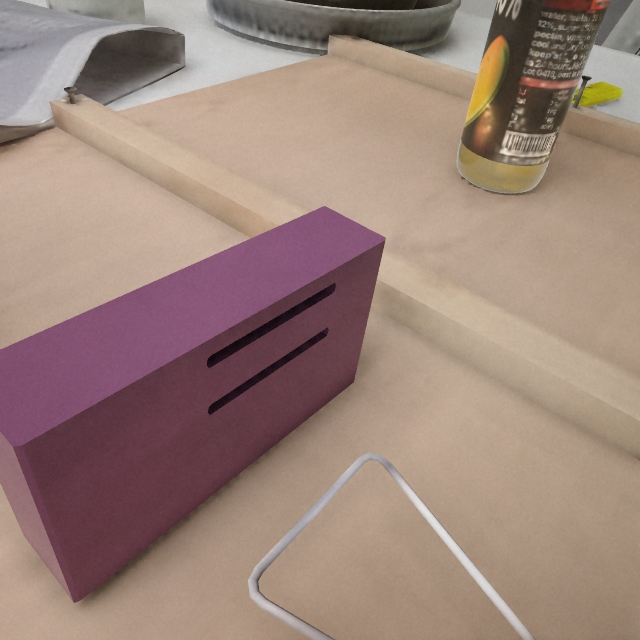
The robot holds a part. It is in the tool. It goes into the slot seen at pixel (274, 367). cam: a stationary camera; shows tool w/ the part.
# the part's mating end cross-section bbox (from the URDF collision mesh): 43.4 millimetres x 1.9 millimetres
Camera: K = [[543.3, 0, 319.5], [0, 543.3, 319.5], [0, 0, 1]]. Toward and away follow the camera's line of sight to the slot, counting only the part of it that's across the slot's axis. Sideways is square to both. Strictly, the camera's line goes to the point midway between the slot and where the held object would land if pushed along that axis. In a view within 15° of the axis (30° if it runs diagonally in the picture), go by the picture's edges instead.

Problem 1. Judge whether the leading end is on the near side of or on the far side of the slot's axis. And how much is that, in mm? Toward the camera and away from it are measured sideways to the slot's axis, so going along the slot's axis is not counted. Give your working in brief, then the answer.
Leading end at (310,507), slot at (274,367)
Gap along the axis ≈ 34.5 mm
Pushed straight in, it lands at (205,415)
Its miss has a component of 23.2 px to the near side
Scale that way ≈ 1.93 px/mm
Offset = 23.2 / 1.93 = 12.0 mm
Answer: near side, 12.0 mm

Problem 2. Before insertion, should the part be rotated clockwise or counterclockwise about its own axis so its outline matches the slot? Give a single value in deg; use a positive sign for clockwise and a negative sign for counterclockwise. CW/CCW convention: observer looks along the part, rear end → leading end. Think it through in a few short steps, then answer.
Across its leading end, its midline runs from (242,579) to (364,449)
Matched to the slot, that would run from (243,578) to (364,450)
So it's rolled about 1° counterclockwise
Answer: 1

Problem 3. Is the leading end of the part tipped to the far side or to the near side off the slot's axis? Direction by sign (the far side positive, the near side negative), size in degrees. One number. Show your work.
If it were straight, the part would be seen about 74° from end-on
It's seen about 76° from end-on
Its rear end leans 76 - 74 = 2° to the far side, so its leading end points to the near side
Answer: -2

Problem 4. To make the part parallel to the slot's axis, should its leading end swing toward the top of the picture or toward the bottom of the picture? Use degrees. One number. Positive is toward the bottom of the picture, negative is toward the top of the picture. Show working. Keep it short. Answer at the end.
Leading end at (310,507)
30 mm back along its center line: (432,605)
If it were straight, that would be at (429,610)
The difference has a component of 4.6 px toward the top of the picture
At about 5.52 px/mm, that's 4.6 / 5.52 = 0.8 mm
Its rear end leans asin(0.8 / 30) = 2° that way, so its leading end points toward the bottom of the picture
Answer: -2
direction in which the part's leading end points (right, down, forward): [-0.77, -0.48, 0.41]
